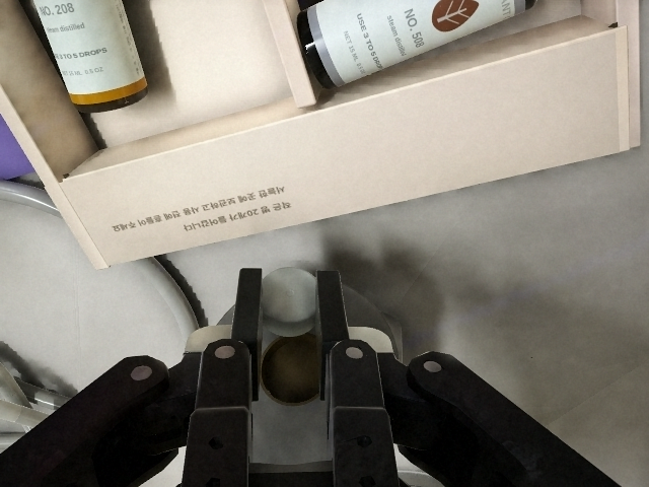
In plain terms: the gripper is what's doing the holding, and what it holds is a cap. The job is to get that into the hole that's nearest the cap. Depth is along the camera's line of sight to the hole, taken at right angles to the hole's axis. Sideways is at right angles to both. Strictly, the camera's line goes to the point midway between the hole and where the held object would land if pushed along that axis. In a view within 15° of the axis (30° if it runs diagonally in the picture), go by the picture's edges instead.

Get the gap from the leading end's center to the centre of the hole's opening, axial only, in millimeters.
13.8 mm

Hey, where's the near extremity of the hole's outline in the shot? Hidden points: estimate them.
(312, 397)

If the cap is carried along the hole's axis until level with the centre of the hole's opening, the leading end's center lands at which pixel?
(297, 323)

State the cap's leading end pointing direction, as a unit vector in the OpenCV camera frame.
[-0.07, 0.58, 0.81]

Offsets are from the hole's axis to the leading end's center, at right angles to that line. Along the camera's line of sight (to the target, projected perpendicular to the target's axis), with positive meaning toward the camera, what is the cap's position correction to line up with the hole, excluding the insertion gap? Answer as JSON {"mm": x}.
{"mm": 14.0}

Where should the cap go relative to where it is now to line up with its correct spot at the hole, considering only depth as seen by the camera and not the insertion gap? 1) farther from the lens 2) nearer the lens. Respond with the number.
2

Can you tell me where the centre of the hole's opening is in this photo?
(295, 367)

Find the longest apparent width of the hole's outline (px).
72 px

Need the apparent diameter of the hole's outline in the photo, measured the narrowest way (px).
66 px

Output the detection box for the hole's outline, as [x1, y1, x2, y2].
[261, 334, 330, 403]

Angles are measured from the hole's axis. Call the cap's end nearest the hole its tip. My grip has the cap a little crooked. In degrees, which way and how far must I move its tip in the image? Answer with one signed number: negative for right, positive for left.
-14°
